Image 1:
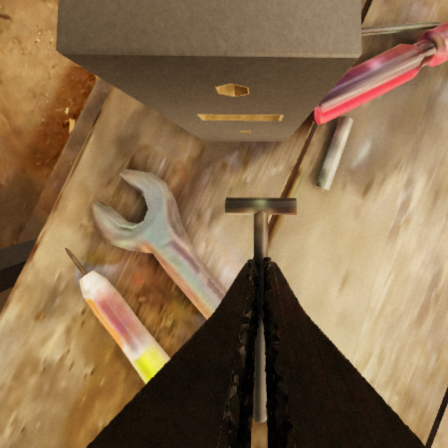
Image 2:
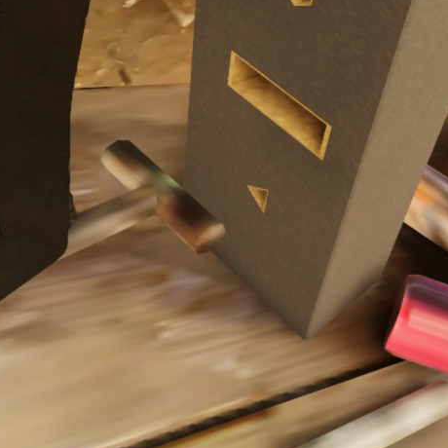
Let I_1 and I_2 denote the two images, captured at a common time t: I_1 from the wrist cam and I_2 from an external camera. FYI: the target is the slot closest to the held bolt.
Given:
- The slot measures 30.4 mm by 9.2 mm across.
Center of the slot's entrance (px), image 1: (241, 117)
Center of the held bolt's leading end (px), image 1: (261, 197)
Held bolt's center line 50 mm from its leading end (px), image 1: (260, 329)
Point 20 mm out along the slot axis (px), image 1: (240, 167)
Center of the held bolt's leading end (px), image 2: (177, 187)
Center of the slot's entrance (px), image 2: (276, 104)
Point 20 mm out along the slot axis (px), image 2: (203, 134)
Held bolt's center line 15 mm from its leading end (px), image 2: (101, 221)
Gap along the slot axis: 31.9 mm
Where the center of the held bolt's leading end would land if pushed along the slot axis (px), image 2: (299, 130)
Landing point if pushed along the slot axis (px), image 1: (261, 119)
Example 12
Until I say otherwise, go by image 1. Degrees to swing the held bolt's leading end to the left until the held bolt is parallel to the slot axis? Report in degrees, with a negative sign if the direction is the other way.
0
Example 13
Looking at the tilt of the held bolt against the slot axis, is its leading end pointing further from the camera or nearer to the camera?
Further
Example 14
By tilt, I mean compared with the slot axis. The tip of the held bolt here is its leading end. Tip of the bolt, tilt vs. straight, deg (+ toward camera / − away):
-2°
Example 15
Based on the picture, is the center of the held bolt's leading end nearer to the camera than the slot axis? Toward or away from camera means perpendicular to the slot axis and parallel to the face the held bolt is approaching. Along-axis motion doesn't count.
No
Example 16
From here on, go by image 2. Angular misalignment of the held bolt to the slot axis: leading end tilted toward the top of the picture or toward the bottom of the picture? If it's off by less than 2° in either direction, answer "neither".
neither
